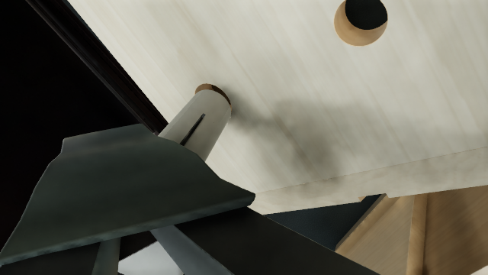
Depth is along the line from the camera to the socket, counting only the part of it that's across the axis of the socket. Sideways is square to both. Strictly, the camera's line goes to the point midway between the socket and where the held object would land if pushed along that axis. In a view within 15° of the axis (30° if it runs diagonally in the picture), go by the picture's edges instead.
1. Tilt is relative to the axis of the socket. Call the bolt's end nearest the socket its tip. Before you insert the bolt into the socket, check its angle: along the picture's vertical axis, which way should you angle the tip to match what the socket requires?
Down
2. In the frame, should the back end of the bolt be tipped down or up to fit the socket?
up
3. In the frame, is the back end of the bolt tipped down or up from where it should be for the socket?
down
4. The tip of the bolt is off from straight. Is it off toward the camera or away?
away
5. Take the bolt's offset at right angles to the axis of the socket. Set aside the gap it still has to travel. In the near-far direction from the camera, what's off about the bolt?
It's too near the camera.
